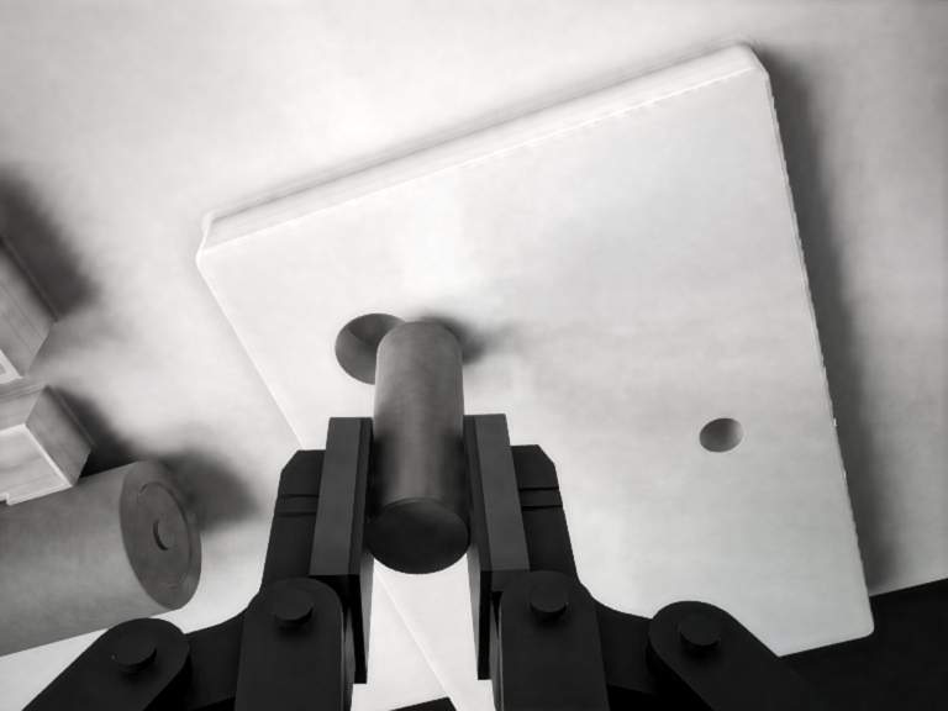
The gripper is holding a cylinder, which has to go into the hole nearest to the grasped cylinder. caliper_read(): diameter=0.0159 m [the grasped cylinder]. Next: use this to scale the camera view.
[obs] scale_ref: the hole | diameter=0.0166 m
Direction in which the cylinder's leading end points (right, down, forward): [-0.04, -0.56, 0.83]
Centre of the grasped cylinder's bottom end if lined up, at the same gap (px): (378, 361)
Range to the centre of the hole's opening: 20.1 cm
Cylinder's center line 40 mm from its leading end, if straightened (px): (413, 501)
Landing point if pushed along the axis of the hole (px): (419, 344)
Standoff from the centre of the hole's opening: 3.7 mm
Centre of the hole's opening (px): (379, 350)

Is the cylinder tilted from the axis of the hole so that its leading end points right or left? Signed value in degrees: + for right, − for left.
-1

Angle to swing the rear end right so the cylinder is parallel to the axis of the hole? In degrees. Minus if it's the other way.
-1

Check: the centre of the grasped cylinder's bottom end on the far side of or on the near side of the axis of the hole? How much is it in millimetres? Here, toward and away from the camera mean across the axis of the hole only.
Near side, 2.1 mm
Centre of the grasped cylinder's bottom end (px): (419, 355)
